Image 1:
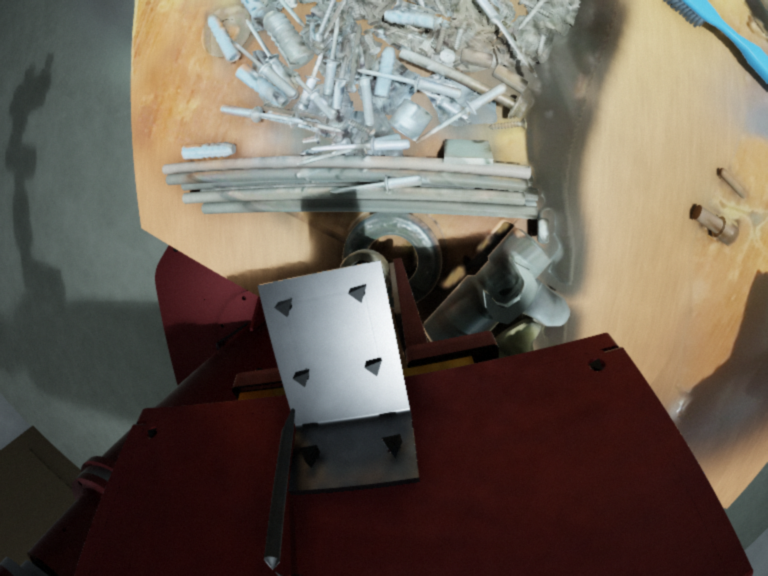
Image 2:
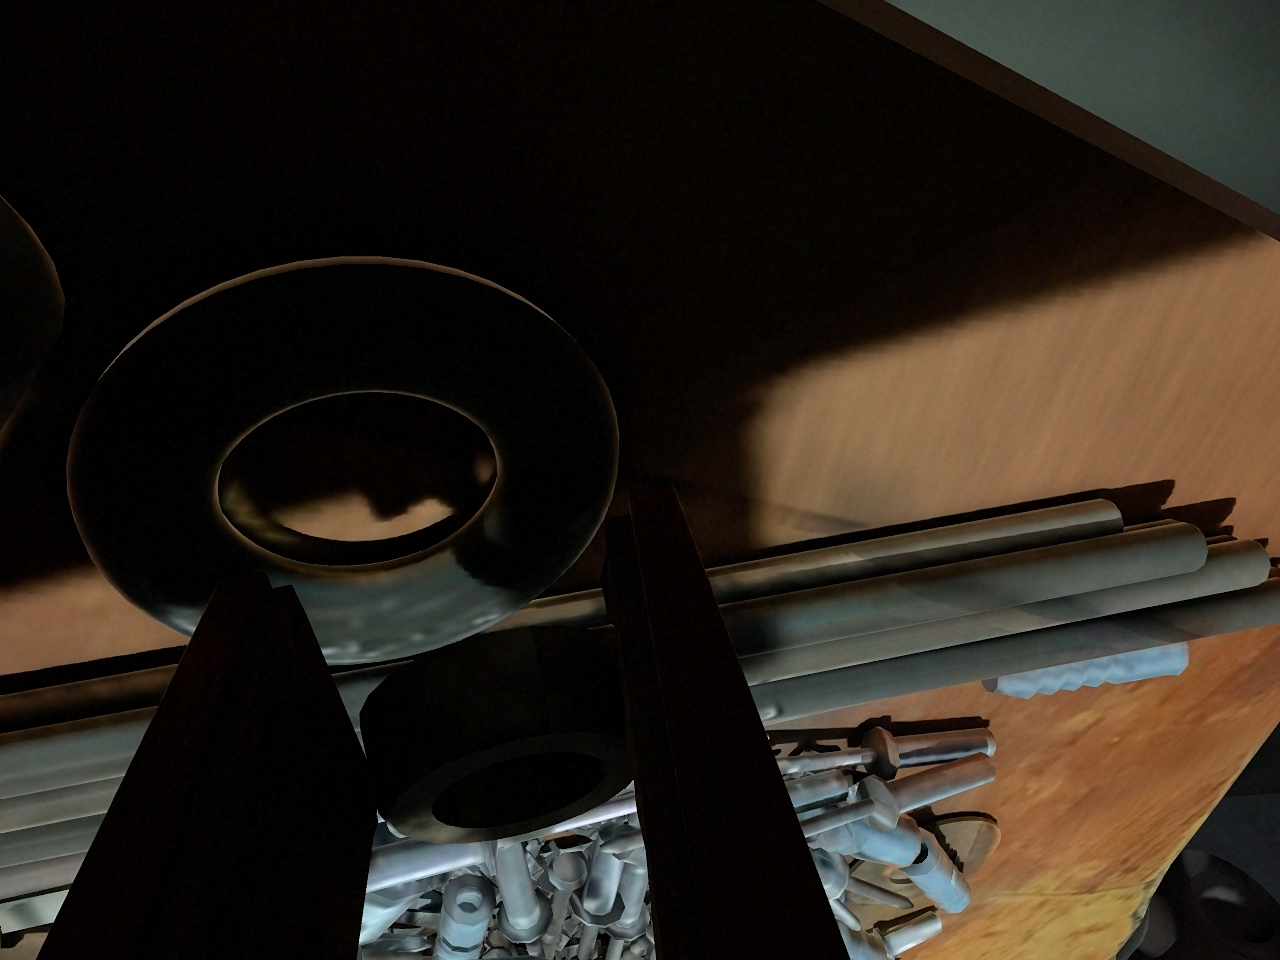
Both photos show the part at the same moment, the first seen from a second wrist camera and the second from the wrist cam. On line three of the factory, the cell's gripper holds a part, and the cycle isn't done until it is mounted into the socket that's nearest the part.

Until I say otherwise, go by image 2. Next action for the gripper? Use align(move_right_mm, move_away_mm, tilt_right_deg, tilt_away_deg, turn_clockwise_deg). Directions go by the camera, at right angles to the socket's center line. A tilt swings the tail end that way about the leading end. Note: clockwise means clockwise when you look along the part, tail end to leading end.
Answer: align(-8.8, 0.4, -1, -8, 0)
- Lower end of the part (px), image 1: (365, 274)
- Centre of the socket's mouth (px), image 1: (390, 262)
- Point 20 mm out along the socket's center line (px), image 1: (385, 272)
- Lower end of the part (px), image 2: (499, 697)
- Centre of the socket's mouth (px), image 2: (367, 521)
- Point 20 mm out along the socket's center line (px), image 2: (390, 694)
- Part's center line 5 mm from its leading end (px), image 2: (511, 753)
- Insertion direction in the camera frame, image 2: [-0.26, -0.70, 0.67]
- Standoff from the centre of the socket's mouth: 2.27 cm
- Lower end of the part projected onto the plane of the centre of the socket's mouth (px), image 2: (458, 503)
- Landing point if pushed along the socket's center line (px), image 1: (373, 263)
